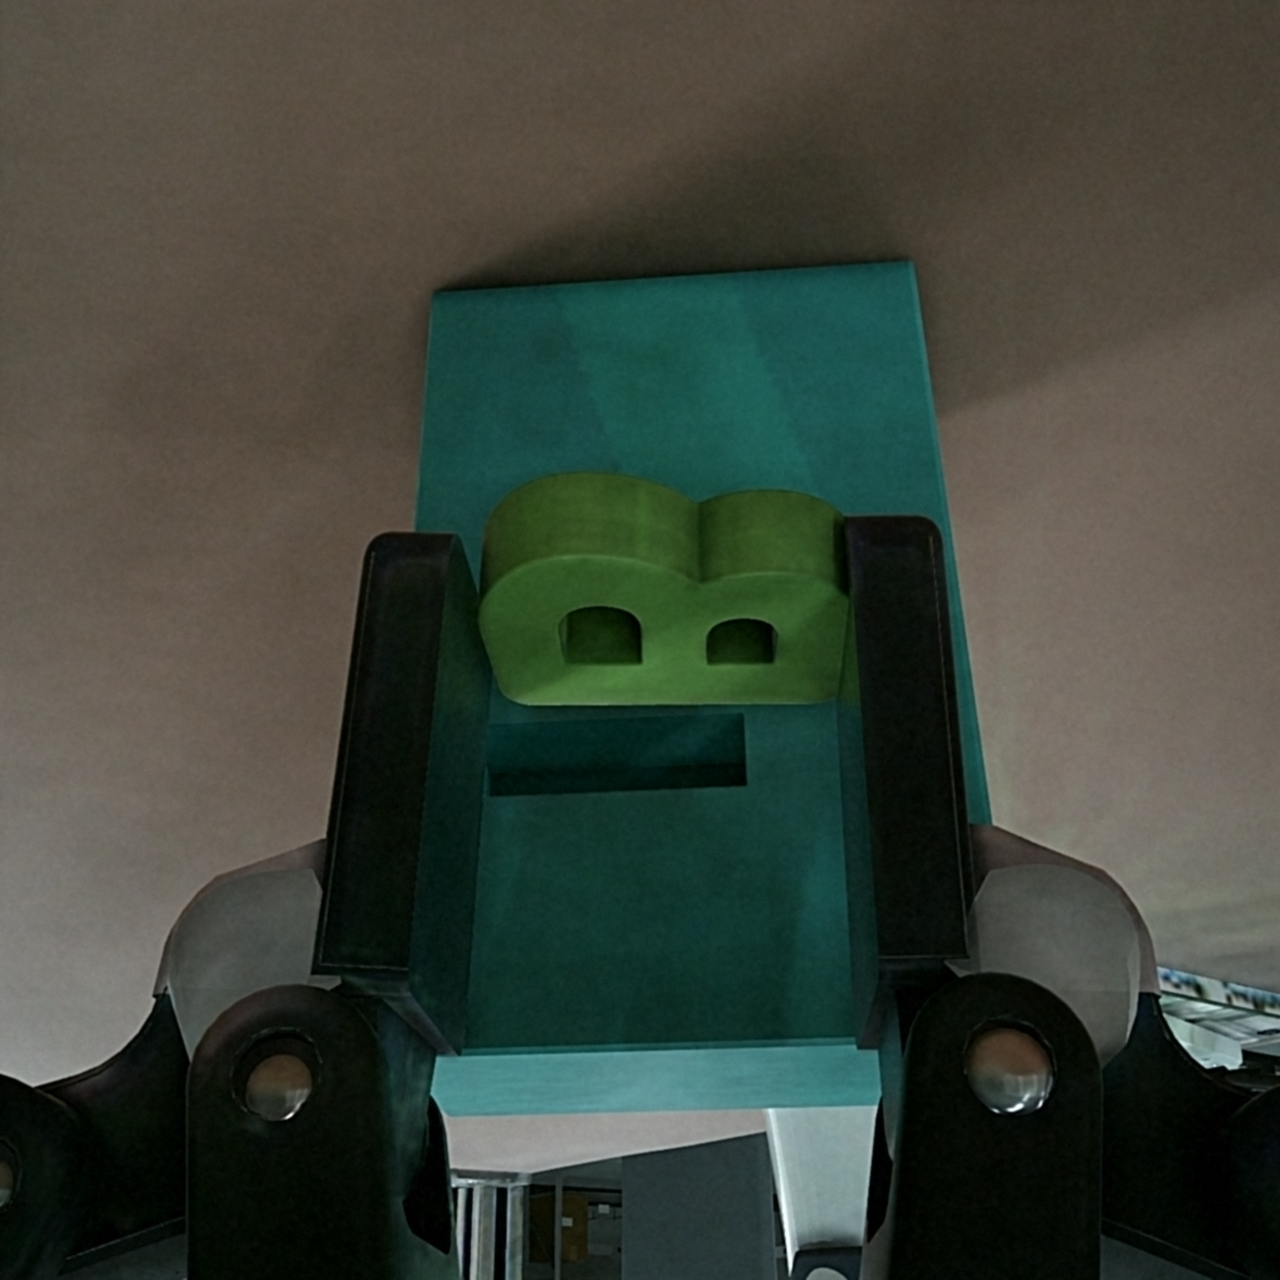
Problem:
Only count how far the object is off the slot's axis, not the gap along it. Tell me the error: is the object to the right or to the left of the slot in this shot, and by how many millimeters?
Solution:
To the right, 8.5 millimeters
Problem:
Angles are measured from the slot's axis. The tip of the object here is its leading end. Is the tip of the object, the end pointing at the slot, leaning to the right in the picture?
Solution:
No
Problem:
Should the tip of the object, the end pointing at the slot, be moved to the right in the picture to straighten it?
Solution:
Yes
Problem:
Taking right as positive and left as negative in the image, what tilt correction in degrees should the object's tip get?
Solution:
4°
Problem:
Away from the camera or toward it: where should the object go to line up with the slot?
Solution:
Away from it
